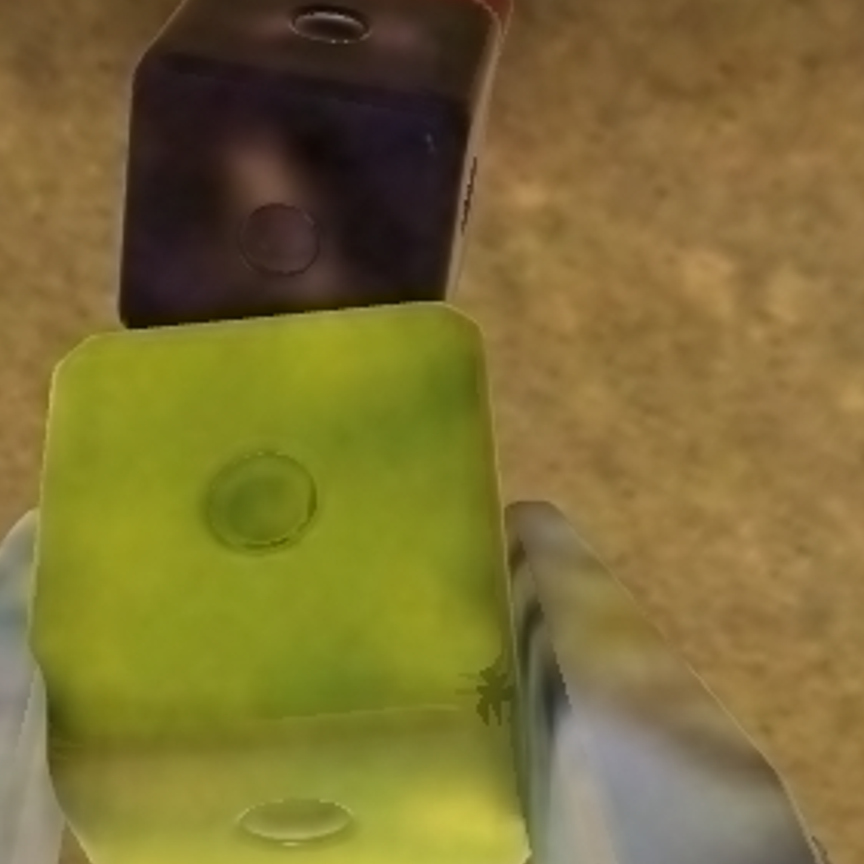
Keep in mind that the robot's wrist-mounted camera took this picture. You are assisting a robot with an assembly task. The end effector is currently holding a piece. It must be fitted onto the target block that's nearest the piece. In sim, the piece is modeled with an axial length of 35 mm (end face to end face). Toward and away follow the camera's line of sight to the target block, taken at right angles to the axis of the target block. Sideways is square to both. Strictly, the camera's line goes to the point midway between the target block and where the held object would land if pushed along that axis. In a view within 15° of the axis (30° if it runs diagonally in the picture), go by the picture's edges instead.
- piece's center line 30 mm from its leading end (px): [295, 754]
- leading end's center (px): [292, 419]
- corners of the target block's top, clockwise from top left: [131, 66], [460, 123], [420, 407], [114, 349]
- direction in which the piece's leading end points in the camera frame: [-0.05, -0.72, 0.70]
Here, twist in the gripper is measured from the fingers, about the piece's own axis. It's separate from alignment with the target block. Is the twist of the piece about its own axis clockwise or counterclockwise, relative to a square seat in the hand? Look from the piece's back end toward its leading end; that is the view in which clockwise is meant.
counterclockwise
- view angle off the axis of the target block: 31.4°
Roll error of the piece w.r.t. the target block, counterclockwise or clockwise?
counterclockwise
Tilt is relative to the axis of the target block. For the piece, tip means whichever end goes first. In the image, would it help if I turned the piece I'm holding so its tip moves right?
Yes
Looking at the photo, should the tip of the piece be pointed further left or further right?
It should be pointed further right.
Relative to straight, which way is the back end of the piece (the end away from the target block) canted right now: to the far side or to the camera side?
Far side
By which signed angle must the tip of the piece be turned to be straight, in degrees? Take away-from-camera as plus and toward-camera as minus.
+18.7°
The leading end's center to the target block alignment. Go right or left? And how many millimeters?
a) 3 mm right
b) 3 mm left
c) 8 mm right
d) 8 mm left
d
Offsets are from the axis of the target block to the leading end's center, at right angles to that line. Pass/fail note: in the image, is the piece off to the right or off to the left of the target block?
Off to the right
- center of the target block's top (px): [279, 241]
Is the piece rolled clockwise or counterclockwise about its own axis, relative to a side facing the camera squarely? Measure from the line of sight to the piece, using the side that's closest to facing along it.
counterclockwise
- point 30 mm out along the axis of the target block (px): [205, 400]
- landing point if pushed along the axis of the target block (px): [358, 248]
